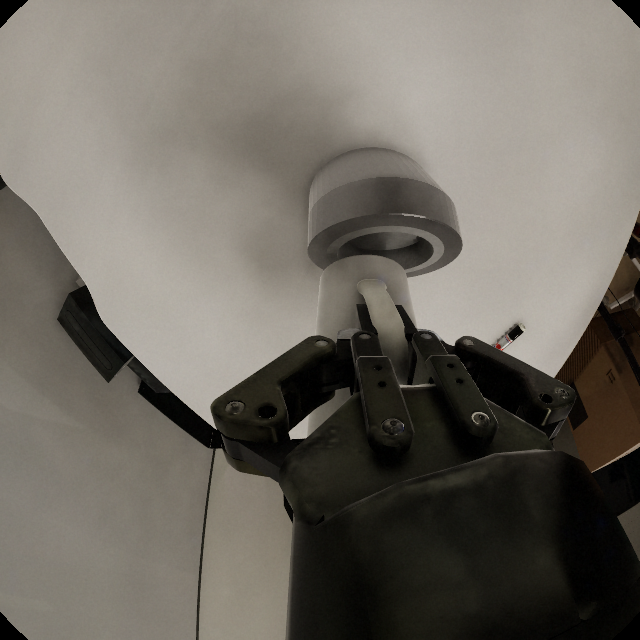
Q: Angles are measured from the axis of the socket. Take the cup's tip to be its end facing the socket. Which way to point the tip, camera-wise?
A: Toward the camera.

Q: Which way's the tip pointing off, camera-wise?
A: Away from the camera.

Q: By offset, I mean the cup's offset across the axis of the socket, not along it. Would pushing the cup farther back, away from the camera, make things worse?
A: Yes

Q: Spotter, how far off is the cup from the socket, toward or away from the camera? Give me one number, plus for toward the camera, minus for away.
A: -20.7 mm

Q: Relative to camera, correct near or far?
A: Near

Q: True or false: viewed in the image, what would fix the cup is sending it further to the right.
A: True

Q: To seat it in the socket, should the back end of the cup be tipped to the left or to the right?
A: left

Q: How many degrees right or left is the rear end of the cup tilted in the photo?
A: 2° right.
